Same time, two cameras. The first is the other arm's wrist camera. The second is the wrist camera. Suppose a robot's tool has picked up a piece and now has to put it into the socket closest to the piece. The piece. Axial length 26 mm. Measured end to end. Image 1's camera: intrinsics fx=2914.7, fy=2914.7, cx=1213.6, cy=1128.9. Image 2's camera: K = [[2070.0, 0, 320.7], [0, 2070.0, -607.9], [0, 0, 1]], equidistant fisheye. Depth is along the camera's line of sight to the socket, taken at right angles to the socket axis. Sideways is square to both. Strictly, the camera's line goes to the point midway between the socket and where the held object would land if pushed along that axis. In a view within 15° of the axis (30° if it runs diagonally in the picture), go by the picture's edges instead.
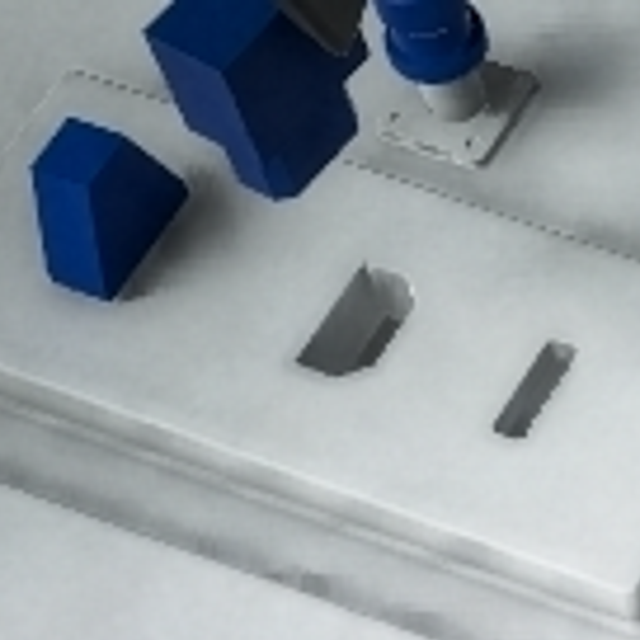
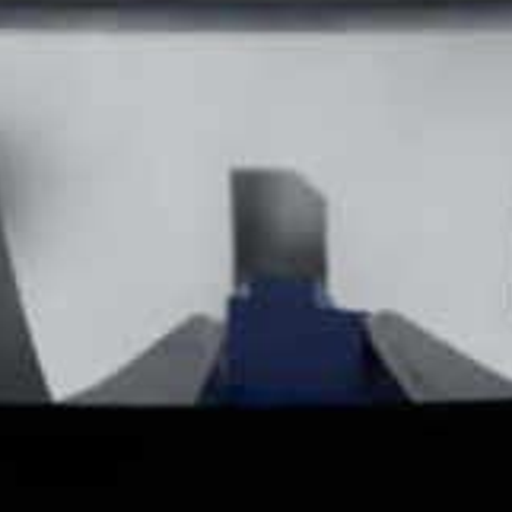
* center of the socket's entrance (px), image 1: (361,322)
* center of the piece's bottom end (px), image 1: (304,151)
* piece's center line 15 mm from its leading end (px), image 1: (267,63)
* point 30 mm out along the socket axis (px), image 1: (295,163)
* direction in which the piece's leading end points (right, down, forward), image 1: [0.01, 0.40, 0.91]
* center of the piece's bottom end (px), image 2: (280,356)
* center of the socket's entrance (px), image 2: (280,250)
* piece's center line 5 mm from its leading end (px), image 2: (280,381)
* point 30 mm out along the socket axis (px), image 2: (282,381)
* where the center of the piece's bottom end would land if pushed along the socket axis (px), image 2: (278,229)
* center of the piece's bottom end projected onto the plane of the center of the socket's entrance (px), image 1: (369,308)
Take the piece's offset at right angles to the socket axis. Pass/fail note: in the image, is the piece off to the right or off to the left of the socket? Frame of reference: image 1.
Off to the right
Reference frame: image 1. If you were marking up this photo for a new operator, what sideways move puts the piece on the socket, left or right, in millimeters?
Left, 2 mm
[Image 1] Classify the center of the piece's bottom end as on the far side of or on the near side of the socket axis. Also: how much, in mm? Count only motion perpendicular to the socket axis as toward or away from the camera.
far side, 2 mm
